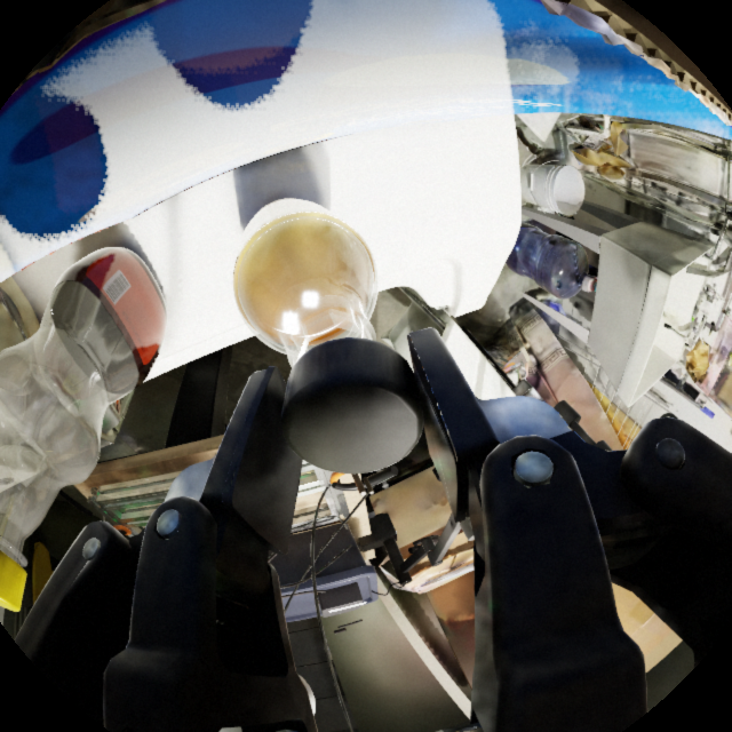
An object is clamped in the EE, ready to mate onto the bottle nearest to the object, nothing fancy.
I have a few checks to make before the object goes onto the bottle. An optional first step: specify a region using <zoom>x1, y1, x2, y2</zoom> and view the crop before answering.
<zoom>230, 210, 460, 440</zoom>
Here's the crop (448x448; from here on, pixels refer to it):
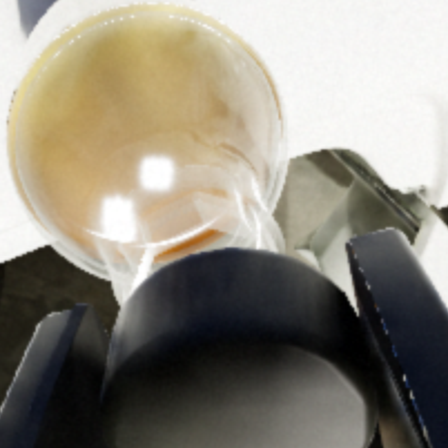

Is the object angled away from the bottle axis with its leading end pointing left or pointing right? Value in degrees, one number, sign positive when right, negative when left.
15

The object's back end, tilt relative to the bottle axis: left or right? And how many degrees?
left, 15°

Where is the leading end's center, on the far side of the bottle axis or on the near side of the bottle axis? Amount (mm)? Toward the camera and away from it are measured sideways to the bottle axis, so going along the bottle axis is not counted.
near side, 2.9 mm
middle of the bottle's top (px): (210,296)
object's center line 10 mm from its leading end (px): (238,416)
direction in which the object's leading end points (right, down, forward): [-0.04, -0.58, 0.81]
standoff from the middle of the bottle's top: 17.1 mm
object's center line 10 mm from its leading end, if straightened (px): (263,413)
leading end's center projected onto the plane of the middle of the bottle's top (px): (205,280)
